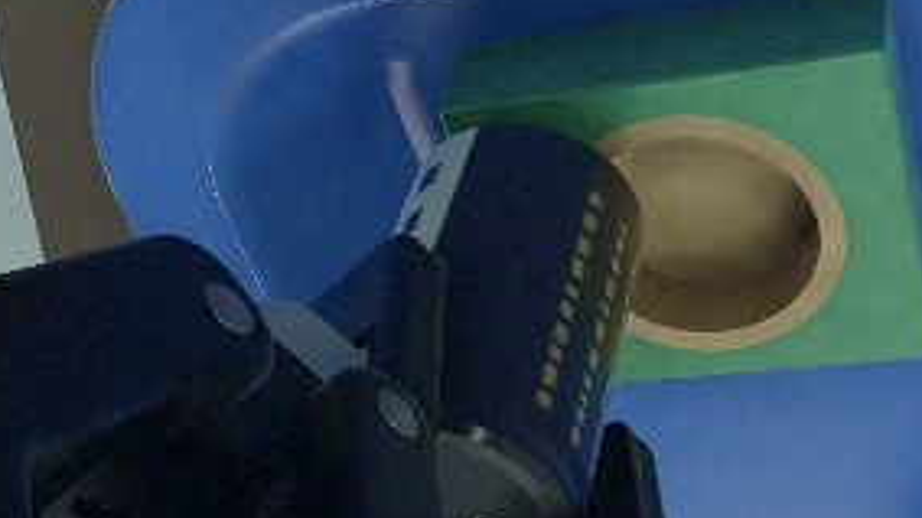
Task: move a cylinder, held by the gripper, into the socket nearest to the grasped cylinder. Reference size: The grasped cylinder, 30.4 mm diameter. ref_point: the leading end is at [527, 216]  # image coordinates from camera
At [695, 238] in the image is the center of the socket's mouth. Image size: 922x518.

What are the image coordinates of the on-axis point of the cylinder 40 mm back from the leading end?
[458, 441]

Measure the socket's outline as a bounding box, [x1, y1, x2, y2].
[574, 137, 820, 332]

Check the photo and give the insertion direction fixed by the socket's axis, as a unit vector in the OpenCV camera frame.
[0.20, -0.58, 0.79]

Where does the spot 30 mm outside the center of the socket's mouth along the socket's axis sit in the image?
[671, 398]

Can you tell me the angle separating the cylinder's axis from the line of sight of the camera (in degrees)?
39.9 degrees

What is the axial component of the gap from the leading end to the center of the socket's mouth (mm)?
3.1 mm

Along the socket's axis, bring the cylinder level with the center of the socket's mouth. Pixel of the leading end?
[531, 202]

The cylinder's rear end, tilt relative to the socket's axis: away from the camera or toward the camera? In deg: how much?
Away, 1.5 degrees

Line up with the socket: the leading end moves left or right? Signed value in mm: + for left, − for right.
-21.6

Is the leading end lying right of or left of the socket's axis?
Left
